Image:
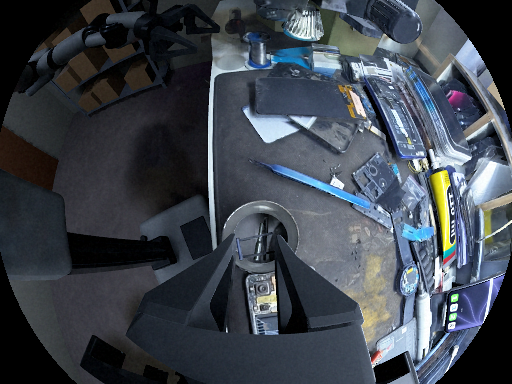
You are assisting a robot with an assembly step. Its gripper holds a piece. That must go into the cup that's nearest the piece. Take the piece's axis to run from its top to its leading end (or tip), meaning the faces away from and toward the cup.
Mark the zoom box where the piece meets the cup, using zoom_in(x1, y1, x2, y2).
zoom_in(150, 150, 320, 320)
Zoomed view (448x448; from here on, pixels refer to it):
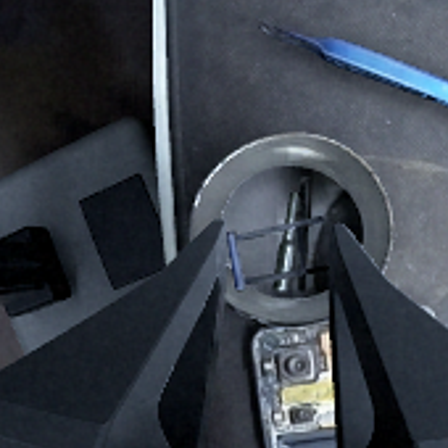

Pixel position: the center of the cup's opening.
(290, 230)

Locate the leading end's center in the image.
(280, 253)

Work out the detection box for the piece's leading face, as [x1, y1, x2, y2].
[226, 216, 334, 291]

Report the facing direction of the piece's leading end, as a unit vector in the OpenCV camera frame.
[0.01, 0.47, 0.88]

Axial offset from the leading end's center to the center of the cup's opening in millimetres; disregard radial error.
Unclear when looking along the axis: about 0 to 8 mm. A side view would help.

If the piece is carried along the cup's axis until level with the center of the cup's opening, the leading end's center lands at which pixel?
(280, 253)

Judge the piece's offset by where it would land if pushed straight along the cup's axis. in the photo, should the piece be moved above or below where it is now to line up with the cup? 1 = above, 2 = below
1

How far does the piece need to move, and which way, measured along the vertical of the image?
6.3 mm toward the top

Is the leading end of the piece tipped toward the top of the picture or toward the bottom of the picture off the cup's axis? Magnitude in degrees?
Can't tell exactly from this view: probably between 33.0° up and 33.0° down. A closer look or another angle would help.

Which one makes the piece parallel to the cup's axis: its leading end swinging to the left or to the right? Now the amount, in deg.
Hard to tell from this view: probably between 20.0° left and 45.0° right. I'd look again from closer, or from another side.

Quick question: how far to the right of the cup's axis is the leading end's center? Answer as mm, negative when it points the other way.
-2.9

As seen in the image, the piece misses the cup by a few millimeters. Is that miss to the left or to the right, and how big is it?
To the left, 2.9 mm

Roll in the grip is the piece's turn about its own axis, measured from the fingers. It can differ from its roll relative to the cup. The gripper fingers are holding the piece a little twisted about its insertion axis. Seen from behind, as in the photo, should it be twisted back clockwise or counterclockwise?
Clockwise

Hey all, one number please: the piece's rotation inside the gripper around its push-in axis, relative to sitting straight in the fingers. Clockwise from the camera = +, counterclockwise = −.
-12.9°
